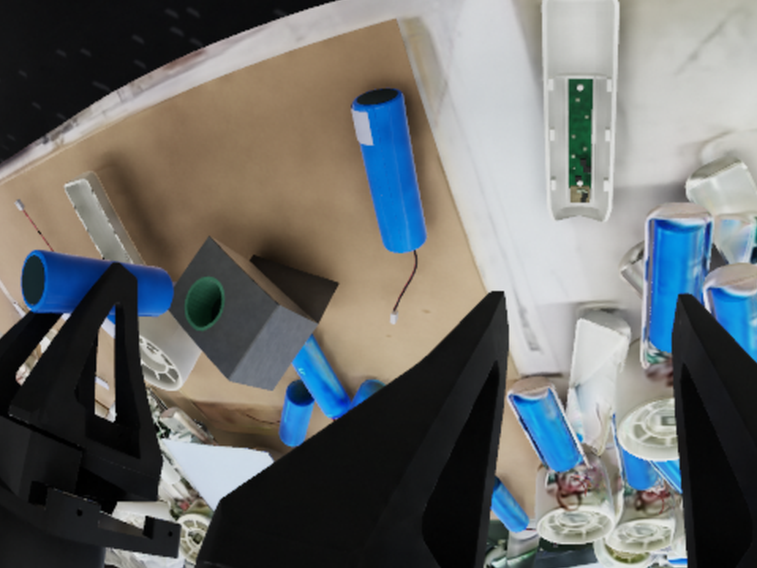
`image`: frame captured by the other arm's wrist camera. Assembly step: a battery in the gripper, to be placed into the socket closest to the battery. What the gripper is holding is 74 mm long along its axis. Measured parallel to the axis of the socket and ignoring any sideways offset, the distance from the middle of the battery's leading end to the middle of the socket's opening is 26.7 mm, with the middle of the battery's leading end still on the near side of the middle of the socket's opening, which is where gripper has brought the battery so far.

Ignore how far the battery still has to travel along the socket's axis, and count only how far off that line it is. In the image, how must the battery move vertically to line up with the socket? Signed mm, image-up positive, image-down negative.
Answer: +4.0 mm
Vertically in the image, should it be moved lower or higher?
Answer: Higher
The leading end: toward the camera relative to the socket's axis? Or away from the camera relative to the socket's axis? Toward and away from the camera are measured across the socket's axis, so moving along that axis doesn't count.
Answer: away
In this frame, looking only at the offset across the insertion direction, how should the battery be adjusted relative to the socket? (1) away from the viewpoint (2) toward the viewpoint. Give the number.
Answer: 2
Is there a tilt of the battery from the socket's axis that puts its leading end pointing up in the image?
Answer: yes
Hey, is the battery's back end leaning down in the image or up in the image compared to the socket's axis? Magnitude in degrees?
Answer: down, 13.0°
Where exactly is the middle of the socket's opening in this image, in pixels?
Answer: (204, 303)
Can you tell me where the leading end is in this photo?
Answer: (158, 292)
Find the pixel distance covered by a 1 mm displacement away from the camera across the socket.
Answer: 1.4
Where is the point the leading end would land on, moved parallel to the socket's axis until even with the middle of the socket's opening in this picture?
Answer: (192, 307)
